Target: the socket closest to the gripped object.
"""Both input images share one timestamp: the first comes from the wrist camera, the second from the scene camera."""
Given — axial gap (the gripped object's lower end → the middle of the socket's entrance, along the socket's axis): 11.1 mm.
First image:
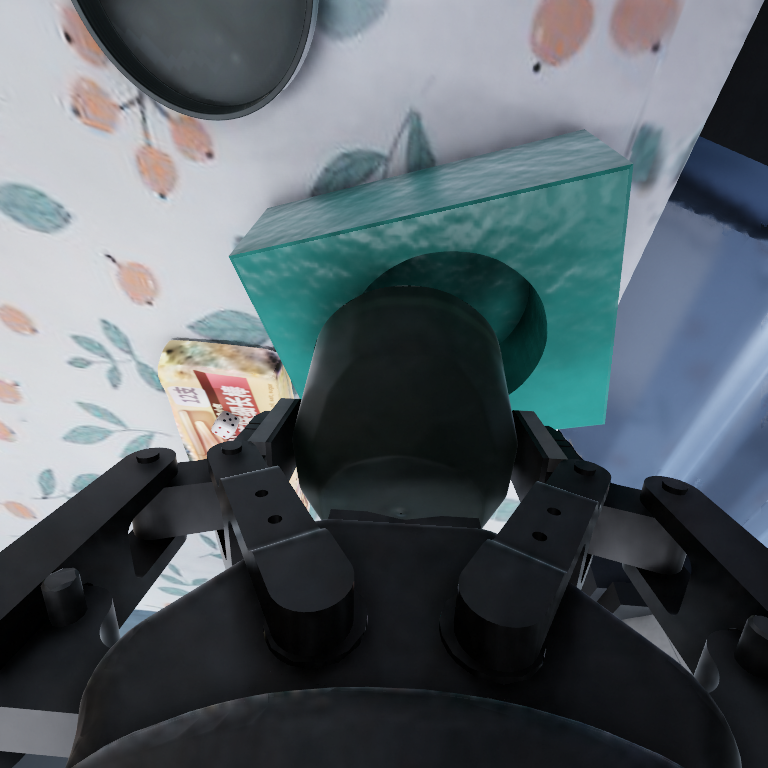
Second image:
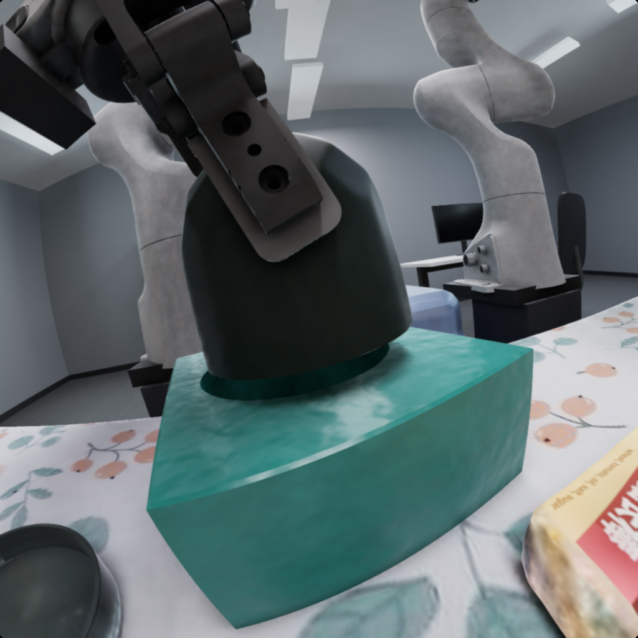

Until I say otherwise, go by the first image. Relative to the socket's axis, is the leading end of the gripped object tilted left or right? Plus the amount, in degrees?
1° left
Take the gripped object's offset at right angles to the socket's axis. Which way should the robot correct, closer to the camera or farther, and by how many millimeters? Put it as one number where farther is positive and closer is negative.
-5.8 mm
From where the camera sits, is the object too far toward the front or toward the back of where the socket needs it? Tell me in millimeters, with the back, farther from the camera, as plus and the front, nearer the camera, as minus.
+5.8 mm
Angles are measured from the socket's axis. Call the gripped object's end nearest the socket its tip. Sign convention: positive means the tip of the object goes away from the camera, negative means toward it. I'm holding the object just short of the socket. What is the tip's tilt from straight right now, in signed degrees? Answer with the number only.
3
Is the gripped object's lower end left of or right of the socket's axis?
left
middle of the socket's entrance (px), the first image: (445, 344)
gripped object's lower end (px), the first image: (406, 372)
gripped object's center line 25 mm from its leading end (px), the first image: (404, 413)
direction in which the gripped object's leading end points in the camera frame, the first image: [0.06, -0.61, 0.79]
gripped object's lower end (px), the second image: (308, 337)
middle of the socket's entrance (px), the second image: (293, 358)
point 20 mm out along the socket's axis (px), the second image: (283, 312)
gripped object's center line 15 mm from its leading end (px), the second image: (298, 298)
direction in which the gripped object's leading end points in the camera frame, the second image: [0.23, 0.96, 0.16]
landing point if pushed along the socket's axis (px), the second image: (314, 365)
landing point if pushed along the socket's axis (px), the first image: (406, 356)
